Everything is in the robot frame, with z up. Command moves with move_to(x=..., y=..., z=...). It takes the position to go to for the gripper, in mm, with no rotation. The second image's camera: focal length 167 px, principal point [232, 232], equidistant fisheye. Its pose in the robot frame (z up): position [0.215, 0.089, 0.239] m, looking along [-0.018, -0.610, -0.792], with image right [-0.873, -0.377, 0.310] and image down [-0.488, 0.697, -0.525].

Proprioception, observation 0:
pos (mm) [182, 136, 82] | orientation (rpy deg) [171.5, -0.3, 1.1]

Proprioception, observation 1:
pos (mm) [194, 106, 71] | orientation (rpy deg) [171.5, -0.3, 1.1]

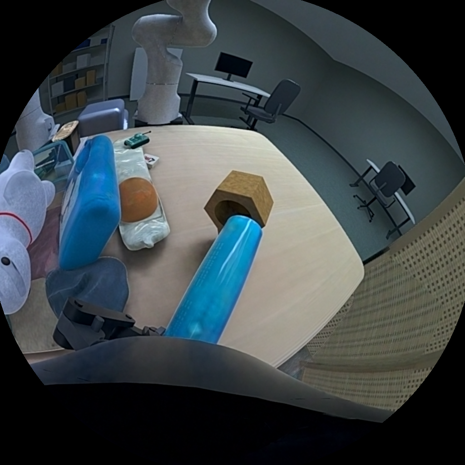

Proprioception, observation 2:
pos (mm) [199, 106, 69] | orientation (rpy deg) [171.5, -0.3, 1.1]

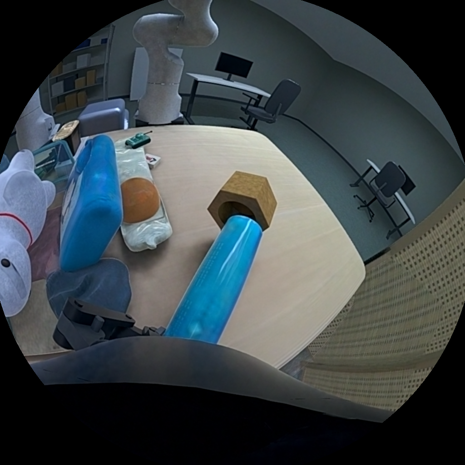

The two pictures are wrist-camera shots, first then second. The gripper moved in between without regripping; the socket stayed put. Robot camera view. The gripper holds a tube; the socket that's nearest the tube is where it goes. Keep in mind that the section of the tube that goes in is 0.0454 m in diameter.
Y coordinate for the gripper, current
106
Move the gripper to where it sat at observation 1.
move_to(x=194, y=106, z=71)
